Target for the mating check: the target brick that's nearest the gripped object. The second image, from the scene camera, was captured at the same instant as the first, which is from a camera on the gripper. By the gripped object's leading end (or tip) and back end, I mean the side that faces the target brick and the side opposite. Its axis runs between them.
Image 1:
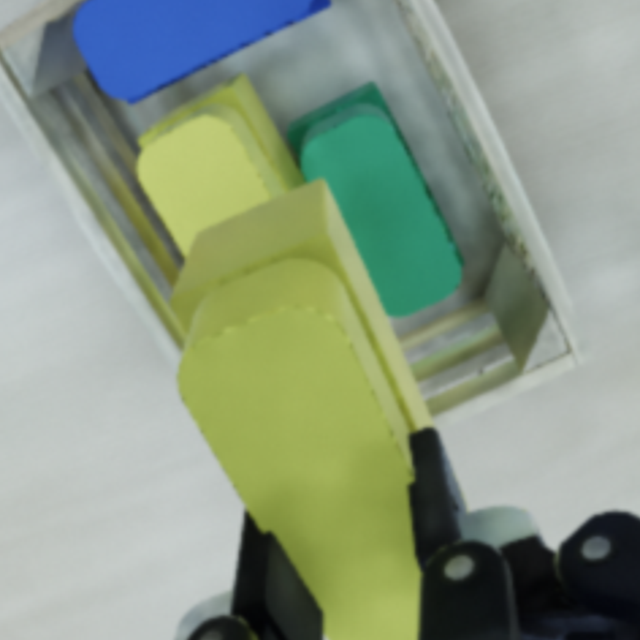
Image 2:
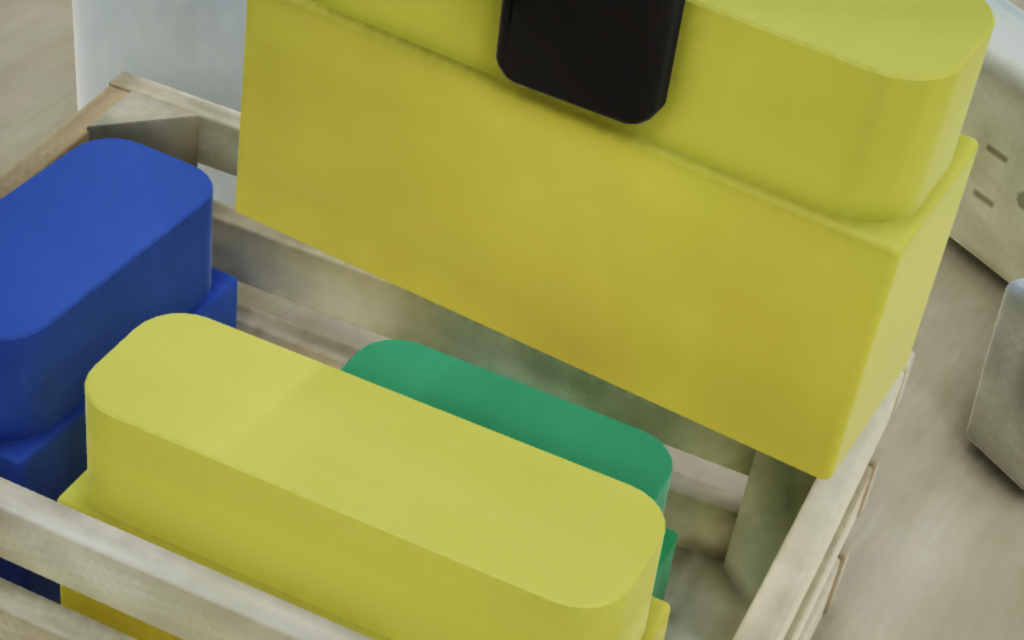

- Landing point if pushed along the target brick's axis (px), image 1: x=341, y=300
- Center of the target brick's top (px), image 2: x=494, y=430

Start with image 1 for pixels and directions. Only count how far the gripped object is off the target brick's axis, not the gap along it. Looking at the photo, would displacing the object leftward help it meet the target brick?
No

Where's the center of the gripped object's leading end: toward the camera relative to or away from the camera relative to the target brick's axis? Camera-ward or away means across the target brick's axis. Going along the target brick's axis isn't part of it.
Away

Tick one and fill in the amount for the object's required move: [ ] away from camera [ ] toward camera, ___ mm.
Toward camera, 23 mm
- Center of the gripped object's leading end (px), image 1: x=344, y=382

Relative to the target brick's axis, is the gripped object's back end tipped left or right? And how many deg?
Right, 1°
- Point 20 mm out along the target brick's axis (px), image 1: x=388, y=241

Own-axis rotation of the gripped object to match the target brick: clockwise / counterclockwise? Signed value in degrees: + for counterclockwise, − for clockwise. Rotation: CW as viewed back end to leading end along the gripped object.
4

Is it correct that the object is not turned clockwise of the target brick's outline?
No
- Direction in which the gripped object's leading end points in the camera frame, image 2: [-0.13, 0.78, 0.61]
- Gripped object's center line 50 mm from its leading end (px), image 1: x=353, y=513
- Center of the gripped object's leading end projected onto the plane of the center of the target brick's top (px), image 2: x=527, y=543
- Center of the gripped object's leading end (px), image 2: x=565, y=285
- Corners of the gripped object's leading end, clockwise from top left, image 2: x=231, y=210, x=347, y=120, x=908, y=362, x=827, y=483
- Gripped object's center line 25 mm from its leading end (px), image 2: x=593, y=140

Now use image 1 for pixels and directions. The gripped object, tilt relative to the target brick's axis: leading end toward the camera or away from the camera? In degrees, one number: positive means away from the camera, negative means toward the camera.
-1
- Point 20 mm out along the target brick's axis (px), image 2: x=506, y=338
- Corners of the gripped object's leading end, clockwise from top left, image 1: x=193, y=233, x=323, y=175, x=468, y=505, x=358, y=544
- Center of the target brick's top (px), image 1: x=383, y=219
